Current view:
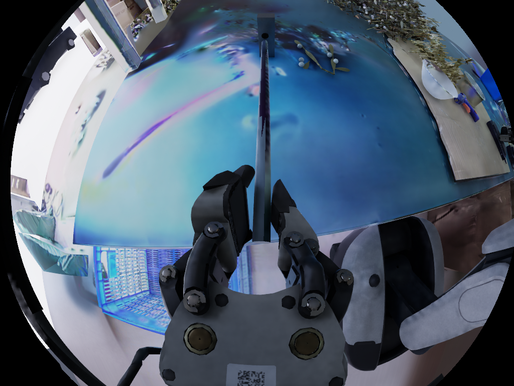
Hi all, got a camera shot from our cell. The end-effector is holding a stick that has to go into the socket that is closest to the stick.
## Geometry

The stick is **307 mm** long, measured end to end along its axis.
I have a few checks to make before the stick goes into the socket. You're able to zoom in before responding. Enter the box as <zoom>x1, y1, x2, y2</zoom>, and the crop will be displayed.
<zoom>210, 0, 310, 100</zoom>
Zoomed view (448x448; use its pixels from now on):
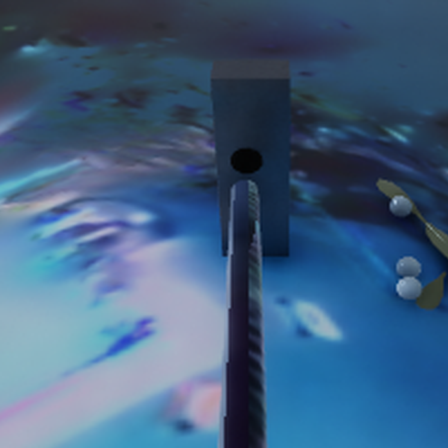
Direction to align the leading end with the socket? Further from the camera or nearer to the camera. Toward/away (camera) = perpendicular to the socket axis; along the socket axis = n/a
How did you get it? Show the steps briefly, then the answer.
Leading end at [244, 191], socket at [246, 161]
Gap along the axis ≈ 13.5 mm
Pushed straight in, it lands at [245, 176]
Its miss has a component of 15.5 px further from the camera
Scale that way ≈ 2.05 px/mm
Offset = 15.5 / 2.05 = 7.6 mm
=> Nearer
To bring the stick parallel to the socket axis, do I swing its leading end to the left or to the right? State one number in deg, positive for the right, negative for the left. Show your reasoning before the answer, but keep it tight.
Leading end at [244, 191]
50 mm back along its center line: [244, 237]
If it were straight, that would be at [241, 257]
The difference has a component of 2.4 px to the right
At about 3.0 px/mm, that's 2.4 / 3.0 = 0.8 mm
Its rear end leans asin(0.8 / 50) = 1° that way, so its leading end points to the left
=> 1
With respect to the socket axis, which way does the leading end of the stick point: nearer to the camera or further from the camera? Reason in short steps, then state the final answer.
Leading end at [244, 191]
50 mm back along its center line: [244, 237]
If it were straight, that would be at [241, 257]
The difference has a component of 19.7 px nearer to the camera
At about 2.29 px/mm, that's 19.7 / 2.29 = 8.6 mm
Its rear end leans asin(8.6 / 50) = 10° that way, so its leading end points further from the camera
=> Further
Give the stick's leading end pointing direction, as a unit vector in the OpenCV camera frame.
[0.03, -0.92, 0.40]
